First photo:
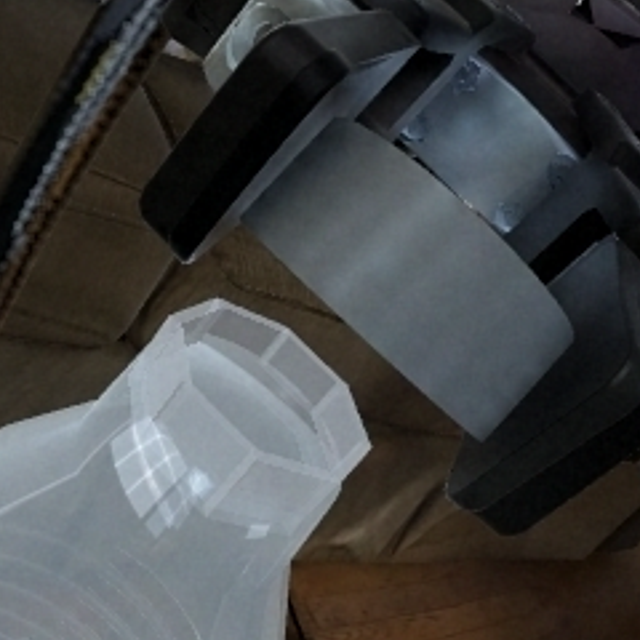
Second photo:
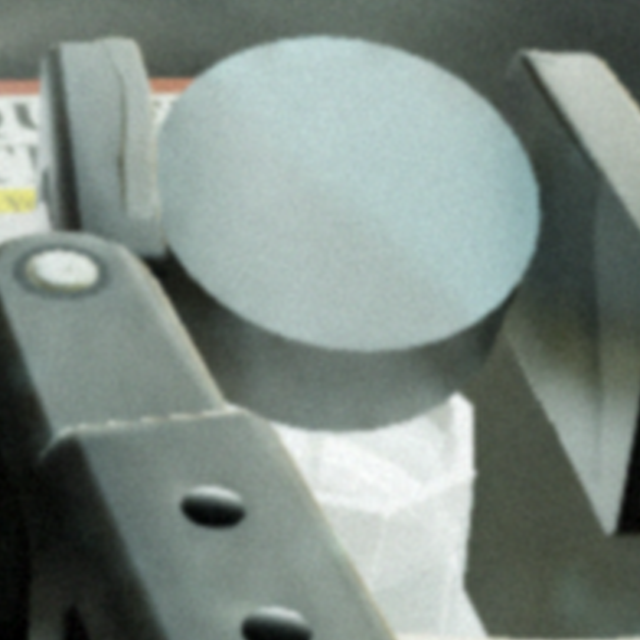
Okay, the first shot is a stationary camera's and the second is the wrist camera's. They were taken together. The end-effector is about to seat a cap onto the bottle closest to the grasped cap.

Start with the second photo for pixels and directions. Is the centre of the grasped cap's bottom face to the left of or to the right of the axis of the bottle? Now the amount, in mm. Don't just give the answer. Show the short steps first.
Bottom at (318, 272), bottle at (332, 414)
Gap along the axis ≈ 11.9 mm
Pushed straight on, it lands at (294, 388)
Its miss has a component of 42.4 px left
Scale that way ≈ 12.23 px/mm
Offset = 42.4 / 12.23 = 3.5 mm
So: left, 3.5 mm

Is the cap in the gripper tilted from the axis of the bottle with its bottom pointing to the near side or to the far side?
far side

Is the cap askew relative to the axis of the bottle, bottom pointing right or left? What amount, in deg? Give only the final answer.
left, 3 degrees
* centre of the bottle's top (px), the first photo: (273, 384)
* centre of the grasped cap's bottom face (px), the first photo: (360, 330)
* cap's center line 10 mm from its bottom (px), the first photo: (435, 248)
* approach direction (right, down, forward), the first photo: [-0.63, 0.70, 0.33]
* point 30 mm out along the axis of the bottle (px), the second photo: (402, 101)
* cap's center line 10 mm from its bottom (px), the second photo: (339, 200)
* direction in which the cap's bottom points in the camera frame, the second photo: [-0.01, 0.59, 0.81]
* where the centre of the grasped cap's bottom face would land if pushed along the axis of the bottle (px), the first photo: (285, 415)
